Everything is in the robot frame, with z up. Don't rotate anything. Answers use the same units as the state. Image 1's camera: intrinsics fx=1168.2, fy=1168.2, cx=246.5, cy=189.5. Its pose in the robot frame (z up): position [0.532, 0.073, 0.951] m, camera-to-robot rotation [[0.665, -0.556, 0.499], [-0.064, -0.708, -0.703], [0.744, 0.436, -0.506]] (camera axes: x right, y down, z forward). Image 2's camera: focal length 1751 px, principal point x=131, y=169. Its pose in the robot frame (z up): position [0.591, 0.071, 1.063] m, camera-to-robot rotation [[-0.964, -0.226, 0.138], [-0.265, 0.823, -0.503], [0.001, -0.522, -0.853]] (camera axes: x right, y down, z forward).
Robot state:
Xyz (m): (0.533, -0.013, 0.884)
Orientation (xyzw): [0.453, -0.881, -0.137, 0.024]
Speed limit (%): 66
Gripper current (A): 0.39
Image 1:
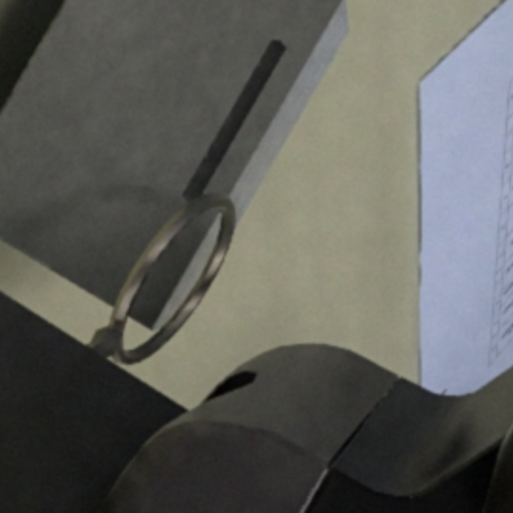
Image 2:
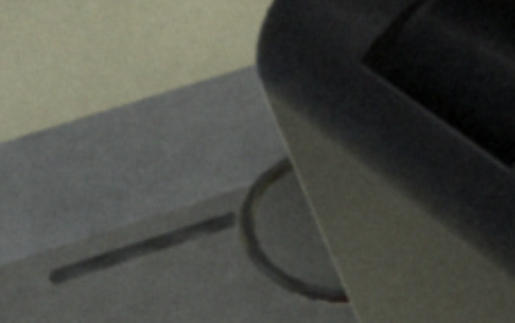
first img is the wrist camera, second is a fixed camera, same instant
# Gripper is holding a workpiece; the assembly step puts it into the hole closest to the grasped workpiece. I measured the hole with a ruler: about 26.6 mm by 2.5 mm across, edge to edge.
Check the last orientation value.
[0.453, -0.881, -0.137, 0.024]
